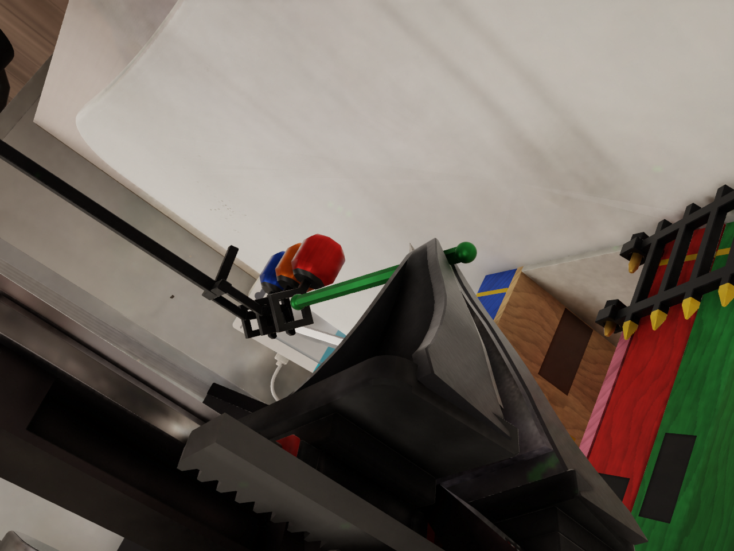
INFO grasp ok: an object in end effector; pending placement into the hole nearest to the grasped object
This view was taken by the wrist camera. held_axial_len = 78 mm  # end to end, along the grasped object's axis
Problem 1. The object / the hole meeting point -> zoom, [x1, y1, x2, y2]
[190, 230, 370, 410]
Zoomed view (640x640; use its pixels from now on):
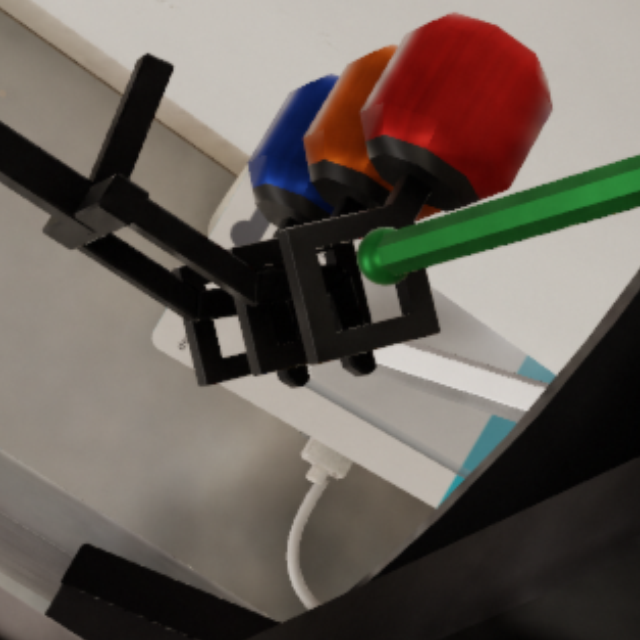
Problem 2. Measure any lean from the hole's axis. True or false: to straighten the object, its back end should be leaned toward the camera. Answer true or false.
true
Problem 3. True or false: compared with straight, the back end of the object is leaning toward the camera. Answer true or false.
false
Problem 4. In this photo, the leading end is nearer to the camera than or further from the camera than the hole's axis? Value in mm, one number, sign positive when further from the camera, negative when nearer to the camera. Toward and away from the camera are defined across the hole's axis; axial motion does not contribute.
-5.0
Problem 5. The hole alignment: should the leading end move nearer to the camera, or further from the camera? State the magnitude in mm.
5.0 mm further
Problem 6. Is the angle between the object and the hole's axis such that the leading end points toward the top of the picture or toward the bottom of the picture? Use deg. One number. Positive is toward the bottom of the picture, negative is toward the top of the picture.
+0.4
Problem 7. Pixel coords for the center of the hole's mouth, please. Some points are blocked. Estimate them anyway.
(305, 297)
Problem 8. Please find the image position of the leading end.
(369, 261)
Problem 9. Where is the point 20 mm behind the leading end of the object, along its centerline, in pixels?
(499, 222)
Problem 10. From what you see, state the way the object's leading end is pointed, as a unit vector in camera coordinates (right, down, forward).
[-0.65, 0.20, 0.74]
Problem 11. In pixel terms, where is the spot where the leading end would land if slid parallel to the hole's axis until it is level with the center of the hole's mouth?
(258, 293)
